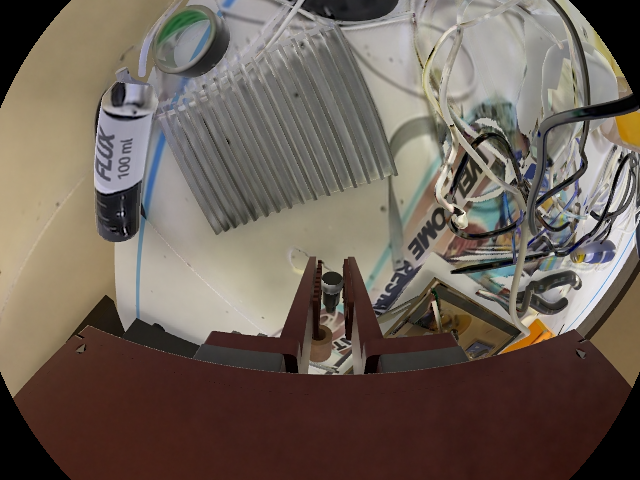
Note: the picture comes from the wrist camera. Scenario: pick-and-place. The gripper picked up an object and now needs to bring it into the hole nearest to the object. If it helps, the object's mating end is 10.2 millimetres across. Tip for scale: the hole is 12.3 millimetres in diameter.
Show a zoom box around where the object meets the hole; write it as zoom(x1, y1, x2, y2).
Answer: zoom(260, 240, 420, 400)
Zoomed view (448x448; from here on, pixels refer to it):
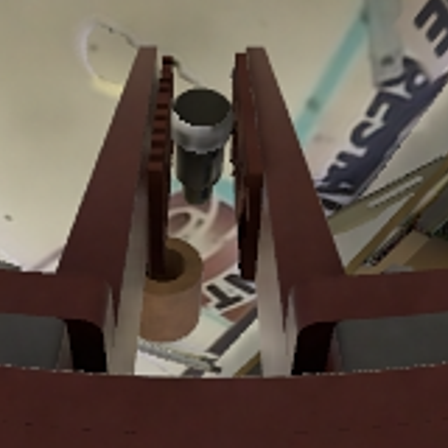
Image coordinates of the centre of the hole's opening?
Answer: (163, 264)
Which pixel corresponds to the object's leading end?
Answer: (197, 193)
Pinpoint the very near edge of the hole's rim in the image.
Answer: (162, 282)
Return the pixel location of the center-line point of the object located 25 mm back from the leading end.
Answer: (201, 116)
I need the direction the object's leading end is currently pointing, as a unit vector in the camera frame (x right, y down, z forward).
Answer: [0.00, 0.80, 0.60]
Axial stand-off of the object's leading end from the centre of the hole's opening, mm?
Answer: 34.1 mm
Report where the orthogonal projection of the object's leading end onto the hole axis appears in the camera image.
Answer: (163, 169)
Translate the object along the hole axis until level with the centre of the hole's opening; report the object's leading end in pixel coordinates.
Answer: (192, 288)
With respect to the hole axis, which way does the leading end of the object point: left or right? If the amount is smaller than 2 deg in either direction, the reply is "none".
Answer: none
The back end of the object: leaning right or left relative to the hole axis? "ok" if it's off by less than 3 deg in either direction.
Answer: ok
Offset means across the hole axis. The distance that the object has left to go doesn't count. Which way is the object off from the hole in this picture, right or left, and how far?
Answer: Right, 7.7 mm
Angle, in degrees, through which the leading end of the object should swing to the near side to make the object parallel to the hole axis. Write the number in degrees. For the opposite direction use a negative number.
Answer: +10
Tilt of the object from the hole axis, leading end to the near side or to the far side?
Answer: Far side
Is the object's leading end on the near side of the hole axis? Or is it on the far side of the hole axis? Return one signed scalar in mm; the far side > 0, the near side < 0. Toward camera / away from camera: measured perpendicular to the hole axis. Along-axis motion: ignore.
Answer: -8.0
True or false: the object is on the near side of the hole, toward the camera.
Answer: True
